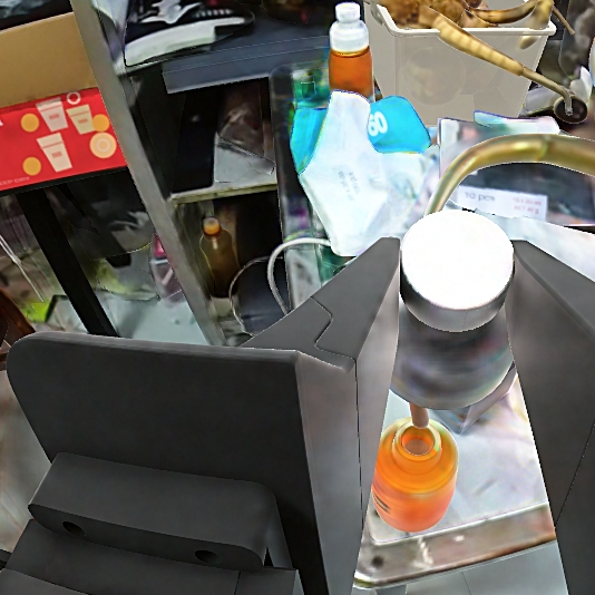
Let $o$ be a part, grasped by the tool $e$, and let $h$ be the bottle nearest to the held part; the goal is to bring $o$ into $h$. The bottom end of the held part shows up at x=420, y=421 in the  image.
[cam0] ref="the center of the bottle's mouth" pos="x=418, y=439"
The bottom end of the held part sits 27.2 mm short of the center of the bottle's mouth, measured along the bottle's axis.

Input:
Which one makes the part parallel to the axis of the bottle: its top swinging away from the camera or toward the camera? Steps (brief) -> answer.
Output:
Lower end at x=420, y=421
50 mm back along its center line: x=427, y=383
If it were straight, that would be at x=427, y=361
The difference has a component of 20.9 px toward the camera
At about 2.71 px/mm, that's 20.9 / 2.71 = 7.7 mm
Its top leans asin(7.7 / 50) = 9° that way, so its lower end points away from the camera
Answer: Away
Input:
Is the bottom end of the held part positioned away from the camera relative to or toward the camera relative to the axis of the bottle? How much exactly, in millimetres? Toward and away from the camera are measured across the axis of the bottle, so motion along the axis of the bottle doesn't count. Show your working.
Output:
Lower end at x=420, y=421, bottle at x=418, y=439
Gap along the axis ≈ 27.2 mm
Pushed straight in, it lands at x=417, y=445
Its miss has a component of 5.3 px toward the camera
Scale that way ≈ 2.04 px/mm
Offset = 5.3 / 2.04 = 2.6 mm
Answer: Toward, 2.6 mm
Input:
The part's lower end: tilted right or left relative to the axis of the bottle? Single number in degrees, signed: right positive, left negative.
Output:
-1
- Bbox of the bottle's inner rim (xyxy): [401, 425, 434, 454]
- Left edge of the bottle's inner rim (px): x=401, y=438
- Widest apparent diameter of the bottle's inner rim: 33 px
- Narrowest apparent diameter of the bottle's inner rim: 29 px
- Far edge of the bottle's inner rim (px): x=419, y=425
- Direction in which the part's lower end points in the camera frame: [0.01, 0.56, 0.83]
